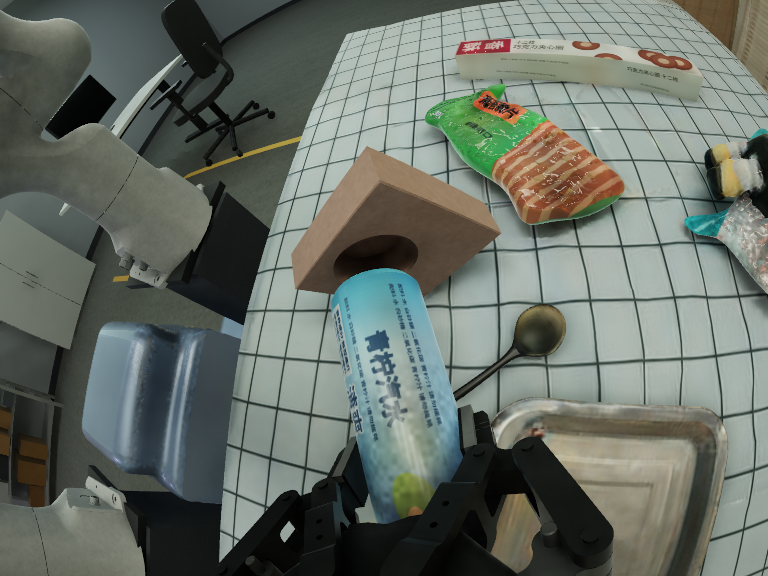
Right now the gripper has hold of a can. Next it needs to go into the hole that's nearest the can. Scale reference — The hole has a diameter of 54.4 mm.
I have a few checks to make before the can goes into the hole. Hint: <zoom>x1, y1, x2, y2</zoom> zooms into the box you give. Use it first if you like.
<zoom>110, 126, 560, 576</zoom>
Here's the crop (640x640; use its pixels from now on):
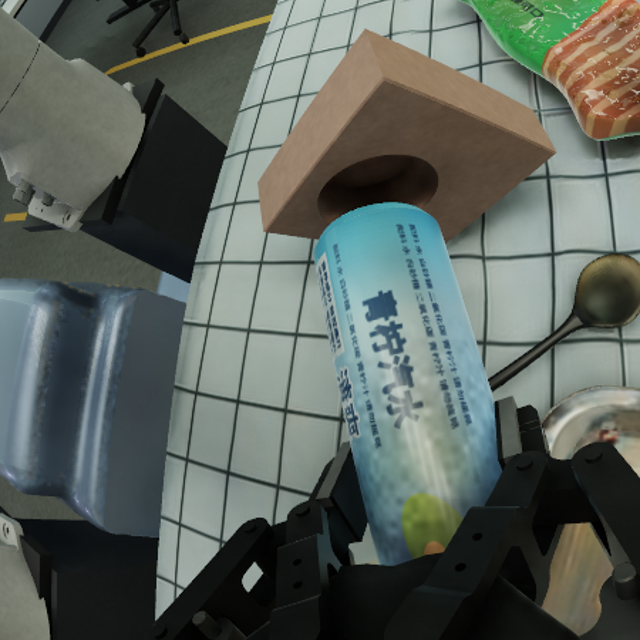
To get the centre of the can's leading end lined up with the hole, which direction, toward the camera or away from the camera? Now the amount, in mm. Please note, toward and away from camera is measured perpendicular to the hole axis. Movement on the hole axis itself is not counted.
0 mm
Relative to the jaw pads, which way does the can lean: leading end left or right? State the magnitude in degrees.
1 degree left
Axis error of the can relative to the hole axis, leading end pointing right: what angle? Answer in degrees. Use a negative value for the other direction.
1
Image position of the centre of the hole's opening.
(378, 195)
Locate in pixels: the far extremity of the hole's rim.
(386, 226)
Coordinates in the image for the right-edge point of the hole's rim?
(438, 179)
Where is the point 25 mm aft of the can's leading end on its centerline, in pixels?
(388, 288)
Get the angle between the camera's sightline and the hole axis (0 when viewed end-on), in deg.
56
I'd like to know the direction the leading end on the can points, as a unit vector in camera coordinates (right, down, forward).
[-0.23, -0.84, 0.49]
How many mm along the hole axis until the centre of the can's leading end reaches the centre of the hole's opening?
18 mm
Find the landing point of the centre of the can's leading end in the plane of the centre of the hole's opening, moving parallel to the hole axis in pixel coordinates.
(365, 199)
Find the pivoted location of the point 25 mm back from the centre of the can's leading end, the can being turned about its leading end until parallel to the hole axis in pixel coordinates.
(389, 288)
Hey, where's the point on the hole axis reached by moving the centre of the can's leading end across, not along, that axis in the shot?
(388, 230)
